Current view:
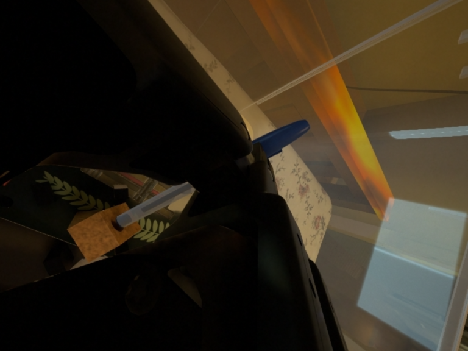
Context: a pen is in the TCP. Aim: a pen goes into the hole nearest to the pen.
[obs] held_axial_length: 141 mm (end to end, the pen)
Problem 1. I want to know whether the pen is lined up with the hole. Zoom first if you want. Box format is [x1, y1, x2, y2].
[70, 170, 170, 270]
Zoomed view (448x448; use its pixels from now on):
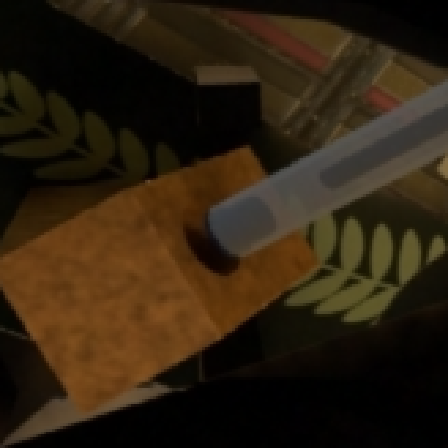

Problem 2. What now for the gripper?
Swing the pen's rear end 16.4 degrees away from the viewer, pivoting on its leading end. Move the pen 2 mm away from the viewer. Then push it straight in.

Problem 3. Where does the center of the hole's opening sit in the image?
[211, 239]

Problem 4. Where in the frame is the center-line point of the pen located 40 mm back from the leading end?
[406, 138]

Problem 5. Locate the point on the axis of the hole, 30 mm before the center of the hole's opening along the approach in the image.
[371, 150]

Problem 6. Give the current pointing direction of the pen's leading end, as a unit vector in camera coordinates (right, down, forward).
[-0.86, 0.43, 0.27]

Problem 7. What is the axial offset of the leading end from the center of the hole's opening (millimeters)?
3 mm

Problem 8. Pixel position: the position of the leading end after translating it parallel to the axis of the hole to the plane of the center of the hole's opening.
[204, 244]
